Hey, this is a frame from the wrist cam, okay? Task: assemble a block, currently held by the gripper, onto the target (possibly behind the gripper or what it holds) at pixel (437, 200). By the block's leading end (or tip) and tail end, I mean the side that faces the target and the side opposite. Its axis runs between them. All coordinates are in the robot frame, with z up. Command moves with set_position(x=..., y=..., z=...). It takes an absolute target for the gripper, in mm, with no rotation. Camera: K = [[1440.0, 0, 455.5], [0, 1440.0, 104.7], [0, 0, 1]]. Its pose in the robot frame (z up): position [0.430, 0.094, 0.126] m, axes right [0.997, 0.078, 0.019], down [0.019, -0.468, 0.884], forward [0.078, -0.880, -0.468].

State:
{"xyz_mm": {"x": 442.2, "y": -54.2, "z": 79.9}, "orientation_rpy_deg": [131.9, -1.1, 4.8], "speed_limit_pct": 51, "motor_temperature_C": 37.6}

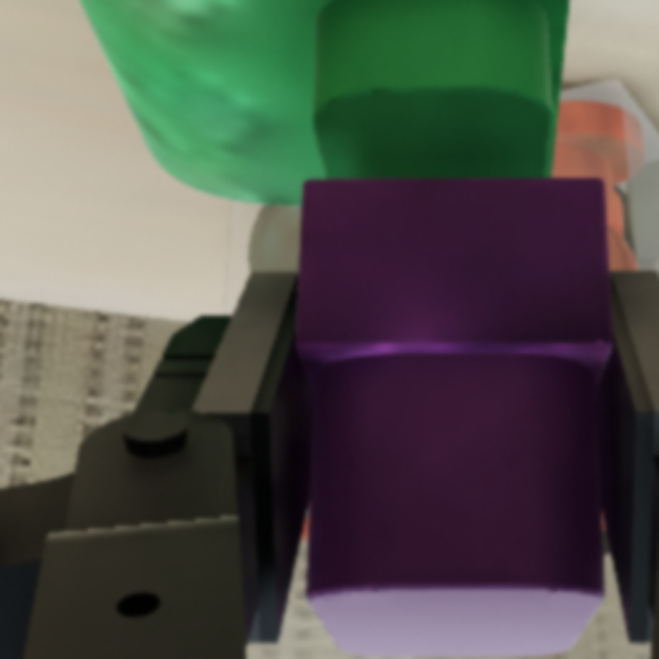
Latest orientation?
[131.9, -1.1, 4.8]
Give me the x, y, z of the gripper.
{"x": 442.2, "y": -54.2, "z": 79.9}
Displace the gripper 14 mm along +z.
set_position(x=442.2, y=-54.2, z=93.9)
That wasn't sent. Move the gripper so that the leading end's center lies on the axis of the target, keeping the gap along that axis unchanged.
set_position(x=440.6, y=-57.3, z=79.9)
